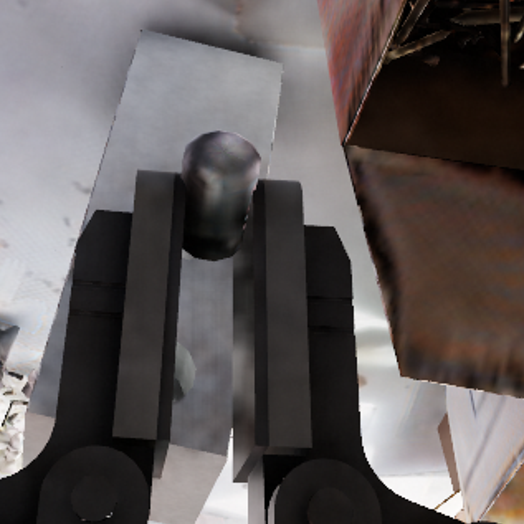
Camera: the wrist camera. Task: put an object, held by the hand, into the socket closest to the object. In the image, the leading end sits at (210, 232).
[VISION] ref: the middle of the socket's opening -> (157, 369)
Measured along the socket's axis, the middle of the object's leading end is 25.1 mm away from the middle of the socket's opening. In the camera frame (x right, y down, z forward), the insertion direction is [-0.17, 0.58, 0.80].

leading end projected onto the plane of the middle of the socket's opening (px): (181, 322)
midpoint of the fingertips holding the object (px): (210, 250)
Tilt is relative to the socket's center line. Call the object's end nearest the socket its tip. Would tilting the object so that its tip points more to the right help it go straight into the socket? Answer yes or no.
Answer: no
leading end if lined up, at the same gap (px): (182, 282)
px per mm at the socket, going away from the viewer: 5.5
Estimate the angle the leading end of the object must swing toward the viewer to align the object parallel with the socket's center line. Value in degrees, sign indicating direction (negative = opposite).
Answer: 1
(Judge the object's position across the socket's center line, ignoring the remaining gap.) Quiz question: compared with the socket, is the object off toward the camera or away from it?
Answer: Away from it
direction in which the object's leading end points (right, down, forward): [-0.08, 0.58, 0.81]
